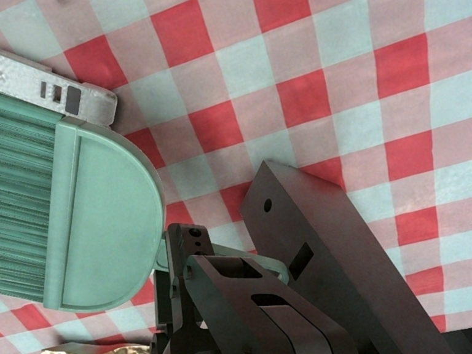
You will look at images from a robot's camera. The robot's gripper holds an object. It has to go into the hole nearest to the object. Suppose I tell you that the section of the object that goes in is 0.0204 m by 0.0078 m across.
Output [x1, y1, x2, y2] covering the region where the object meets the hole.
[220, 214, 360, 354]
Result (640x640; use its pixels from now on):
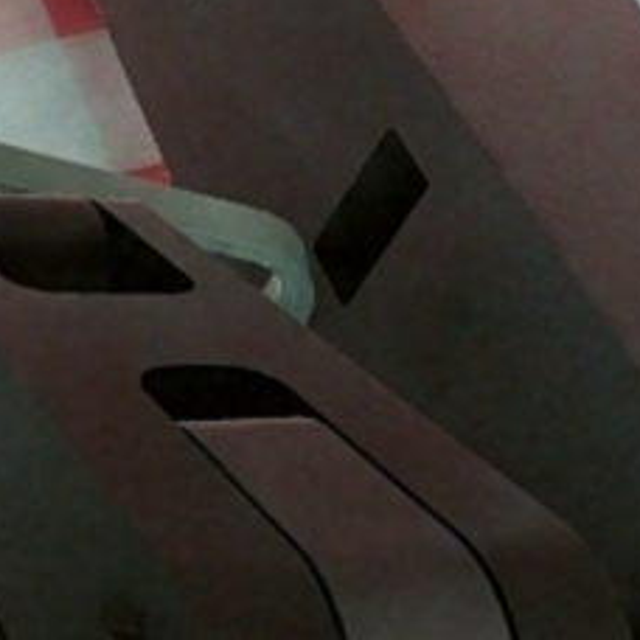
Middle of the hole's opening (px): x=367, y=217
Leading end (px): x=302, y=299
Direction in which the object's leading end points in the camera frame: [0.94, 0.28, 0.18]
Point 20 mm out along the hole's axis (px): x=246, y=202
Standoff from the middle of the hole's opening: 10.3 mm
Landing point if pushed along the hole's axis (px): x=365, y=305
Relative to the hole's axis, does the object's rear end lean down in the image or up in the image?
Up
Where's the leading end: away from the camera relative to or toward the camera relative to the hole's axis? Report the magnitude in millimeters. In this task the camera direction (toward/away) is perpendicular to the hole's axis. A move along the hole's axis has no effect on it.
Toward, 0.1 mm
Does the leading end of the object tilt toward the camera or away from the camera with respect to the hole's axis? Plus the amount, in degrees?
Toward, 11.8°
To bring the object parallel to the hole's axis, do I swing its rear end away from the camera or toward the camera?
Toward
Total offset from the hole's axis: 11.4 mm
